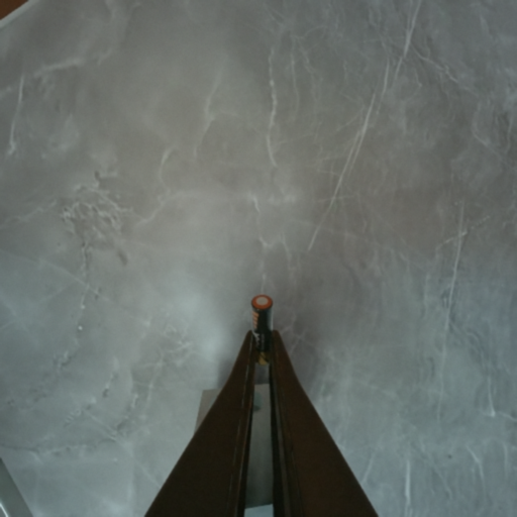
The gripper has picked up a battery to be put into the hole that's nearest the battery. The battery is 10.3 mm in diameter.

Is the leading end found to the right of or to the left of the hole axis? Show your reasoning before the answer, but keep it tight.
Leading end at (262, 358), hole at (254, 400)
Gap along the axis ≈ 27.0 mm
Pushed straight in, it lands at (261, 391)
Its miss has a component of 7.1 px to the right
Scale that way ≈ 1.61 px/mm
Offset = 7.1 / 1.61 = 4.4 mm
Final answer: Right

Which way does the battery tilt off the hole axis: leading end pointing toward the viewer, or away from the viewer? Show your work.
If it were straight, the battery would be seen about 42° from end-on
It's seen about 31° from end-on
Its back end leans 42 - 31 = 11° toward the viewer, so its leading end points away from the viewer
Final answer: Away

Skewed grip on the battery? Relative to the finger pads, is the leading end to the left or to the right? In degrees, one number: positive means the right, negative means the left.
0

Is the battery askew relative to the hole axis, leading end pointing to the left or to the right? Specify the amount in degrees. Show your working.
Leading end at (262, 358)
30 mm back along its center line: (262, 322)
If it were straight, that would be at (263, 314)
The difference has a component of 1.5 px to the left
At about 1.93 px/mm, that's 1.5 / 1.93 = 0.8 mm
Its back end leans asin(0.8 / 30) = 2° that way, so its leading end points to the right
Final answer: 2° right

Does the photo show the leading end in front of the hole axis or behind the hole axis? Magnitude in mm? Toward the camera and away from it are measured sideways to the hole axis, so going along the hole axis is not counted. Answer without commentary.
5.4 mm behind

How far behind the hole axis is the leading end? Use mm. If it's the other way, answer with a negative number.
5.4

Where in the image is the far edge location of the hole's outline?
(254, 391)

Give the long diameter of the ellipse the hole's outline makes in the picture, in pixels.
20

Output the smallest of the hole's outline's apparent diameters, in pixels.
18

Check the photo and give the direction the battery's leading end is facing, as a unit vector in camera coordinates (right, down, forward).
[0.01, 0.88, 0.47]

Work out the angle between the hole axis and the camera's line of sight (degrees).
32
